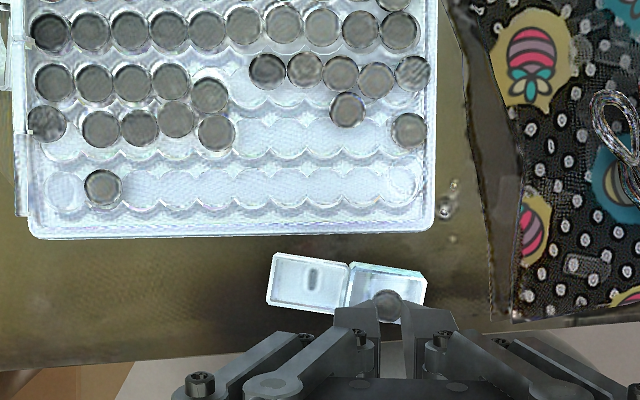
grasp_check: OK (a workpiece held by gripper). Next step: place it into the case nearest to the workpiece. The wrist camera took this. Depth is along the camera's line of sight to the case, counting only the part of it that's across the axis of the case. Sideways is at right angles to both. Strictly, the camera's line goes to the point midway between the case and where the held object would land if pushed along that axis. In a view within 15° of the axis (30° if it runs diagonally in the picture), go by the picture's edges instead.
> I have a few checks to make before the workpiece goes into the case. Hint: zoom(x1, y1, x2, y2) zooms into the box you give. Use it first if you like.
zoom(320, 230, 470, 380)
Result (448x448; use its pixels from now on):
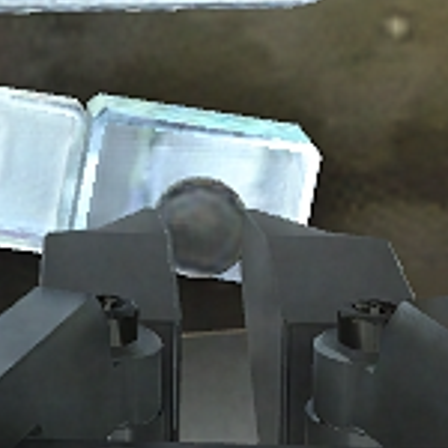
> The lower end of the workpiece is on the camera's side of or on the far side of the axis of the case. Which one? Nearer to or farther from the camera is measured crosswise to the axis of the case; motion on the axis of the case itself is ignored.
Far side
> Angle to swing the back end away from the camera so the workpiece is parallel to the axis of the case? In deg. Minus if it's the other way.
8
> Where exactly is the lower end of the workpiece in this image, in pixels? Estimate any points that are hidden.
[199, 223]
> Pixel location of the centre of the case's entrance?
[195, 200]
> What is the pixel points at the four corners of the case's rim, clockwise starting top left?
[104, 121], [310, 153], [285, 278], [81, 247]
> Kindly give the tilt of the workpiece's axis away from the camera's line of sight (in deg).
12°
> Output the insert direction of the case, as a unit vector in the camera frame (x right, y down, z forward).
[-0.05, -0.15, 0.99]
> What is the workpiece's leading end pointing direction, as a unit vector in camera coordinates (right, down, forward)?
[0.05, -0.05, 1.00]
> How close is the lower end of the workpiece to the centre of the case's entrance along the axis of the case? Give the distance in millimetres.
2 mm
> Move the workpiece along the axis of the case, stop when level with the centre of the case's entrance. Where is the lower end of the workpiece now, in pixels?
[197, 218]
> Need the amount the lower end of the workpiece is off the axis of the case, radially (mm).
2 mm
